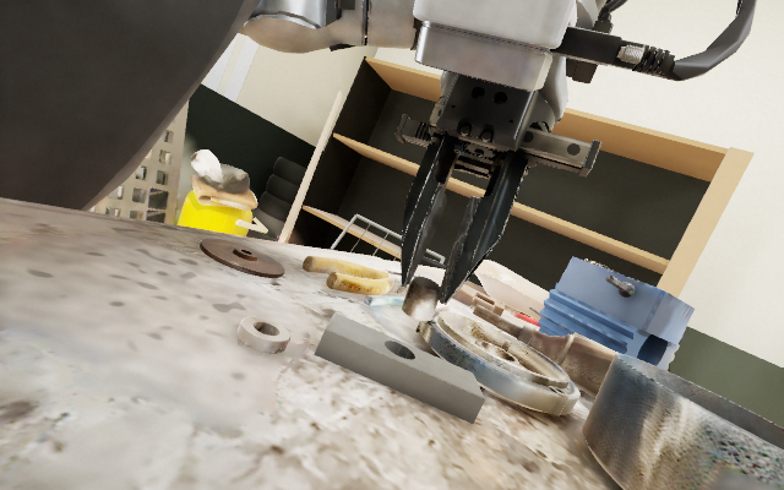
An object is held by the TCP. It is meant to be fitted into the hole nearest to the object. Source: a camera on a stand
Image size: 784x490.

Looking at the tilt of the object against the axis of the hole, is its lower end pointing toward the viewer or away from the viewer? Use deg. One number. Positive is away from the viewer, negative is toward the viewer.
+10

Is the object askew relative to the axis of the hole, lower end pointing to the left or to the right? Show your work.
Lower end at (417, 312)
10 mm back along its center line: (423, 294)
If it were straight, that would be at (425, 294)
The difference has a component of 1.9 px to the left
At about 2.01 px/mm, that's 1.9 / 2.01 = 0.9 mm
Its back end leans asin(0.9 / 10) = 5° that way, so its lower end points to the right
Answer: right

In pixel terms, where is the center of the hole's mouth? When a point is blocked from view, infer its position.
(399, 349)

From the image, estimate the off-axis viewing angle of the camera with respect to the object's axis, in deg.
68

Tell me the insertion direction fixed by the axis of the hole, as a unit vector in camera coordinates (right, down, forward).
[-0.41, 0.91, 0.09]

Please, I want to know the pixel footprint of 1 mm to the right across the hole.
2.0

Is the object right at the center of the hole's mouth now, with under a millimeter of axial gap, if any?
no

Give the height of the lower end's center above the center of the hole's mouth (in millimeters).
21.0

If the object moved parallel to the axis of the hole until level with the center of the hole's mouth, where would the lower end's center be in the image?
(399, 349)

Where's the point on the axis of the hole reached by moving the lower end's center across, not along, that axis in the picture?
(416, 312)
